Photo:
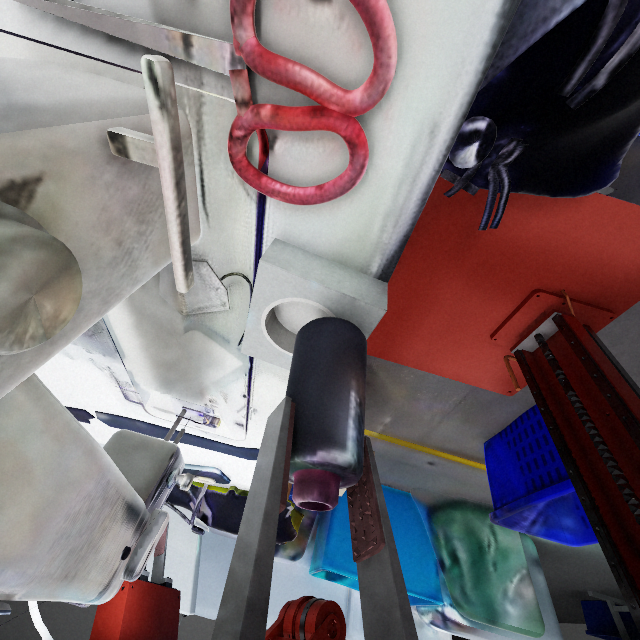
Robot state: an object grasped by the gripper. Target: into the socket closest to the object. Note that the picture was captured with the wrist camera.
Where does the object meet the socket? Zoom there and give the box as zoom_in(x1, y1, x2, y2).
zoom_in(190, 210, 520, 540)
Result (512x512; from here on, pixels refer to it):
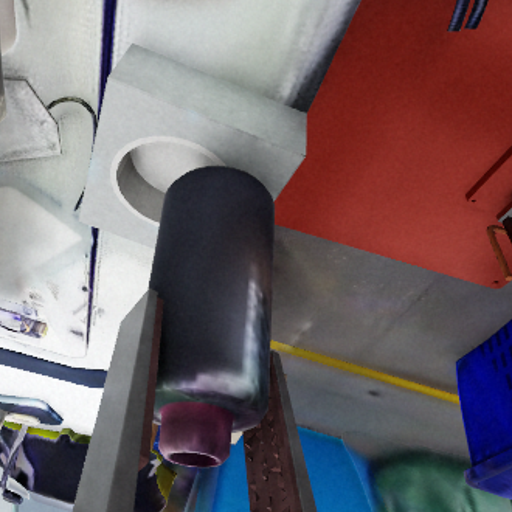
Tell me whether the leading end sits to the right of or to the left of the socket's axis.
right
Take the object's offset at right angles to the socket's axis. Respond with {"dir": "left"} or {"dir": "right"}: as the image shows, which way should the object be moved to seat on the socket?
{"dir": "left"}
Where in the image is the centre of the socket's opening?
(172, 188)
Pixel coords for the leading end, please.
(219, 203)
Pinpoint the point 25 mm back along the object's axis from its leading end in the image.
(215, 244)
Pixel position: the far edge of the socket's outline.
(164, 225)
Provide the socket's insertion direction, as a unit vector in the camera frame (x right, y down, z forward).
[0.19, -0.65, 0.74]
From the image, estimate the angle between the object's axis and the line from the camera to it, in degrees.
47 degrees
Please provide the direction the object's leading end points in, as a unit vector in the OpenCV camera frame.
[0.10, -0.67, 0.74]
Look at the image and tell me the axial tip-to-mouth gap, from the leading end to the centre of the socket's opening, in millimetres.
5 mm
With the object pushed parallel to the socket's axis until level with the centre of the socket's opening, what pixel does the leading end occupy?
(220, 195)
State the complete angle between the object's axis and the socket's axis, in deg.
5 degrees
